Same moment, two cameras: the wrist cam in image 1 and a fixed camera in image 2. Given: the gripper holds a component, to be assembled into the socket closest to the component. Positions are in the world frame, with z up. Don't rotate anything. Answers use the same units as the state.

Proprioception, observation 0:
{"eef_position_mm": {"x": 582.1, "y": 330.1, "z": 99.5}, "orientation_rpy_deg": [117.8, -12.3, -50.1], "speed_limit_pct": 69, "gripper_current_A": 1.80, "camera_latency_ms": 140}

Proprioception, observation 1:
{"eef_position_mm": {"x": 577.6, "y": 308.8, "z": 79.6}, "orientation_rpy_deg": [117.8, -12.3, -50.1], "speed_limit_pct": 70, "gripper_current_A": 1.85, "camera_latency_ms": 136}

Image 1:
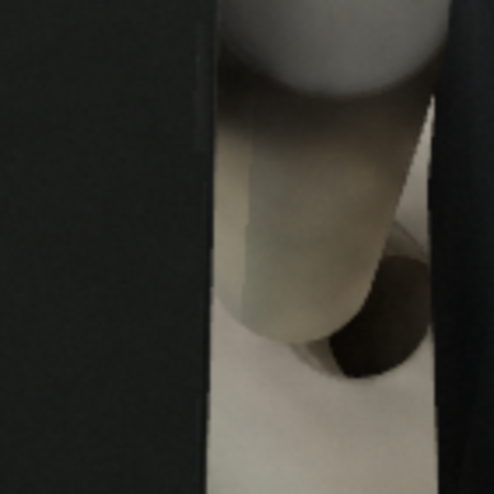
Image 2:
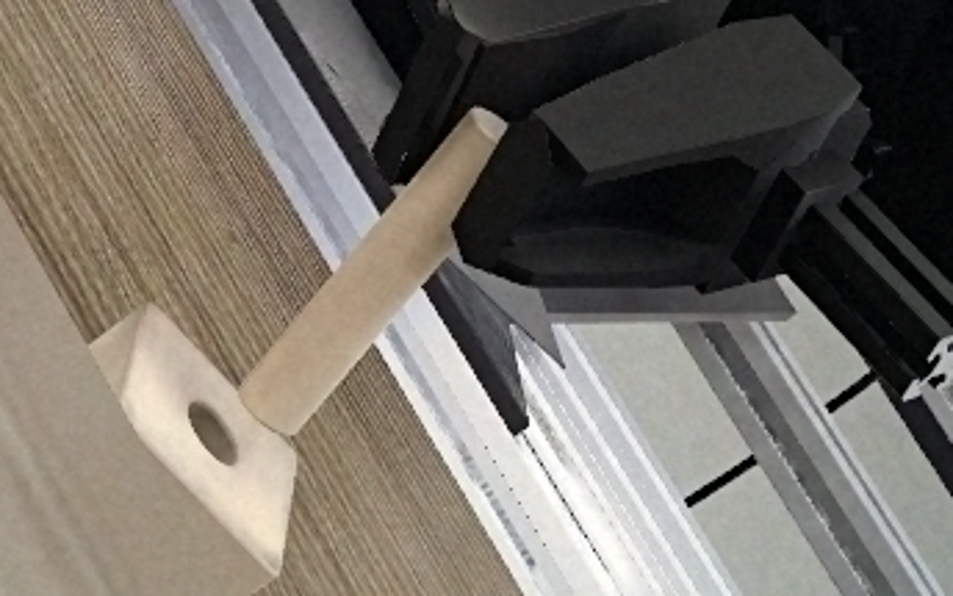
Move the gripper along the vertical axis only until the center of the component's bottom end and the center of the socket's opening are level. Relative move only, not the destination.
{"x": 0.0, "y": 0.0, "z": -8.1}
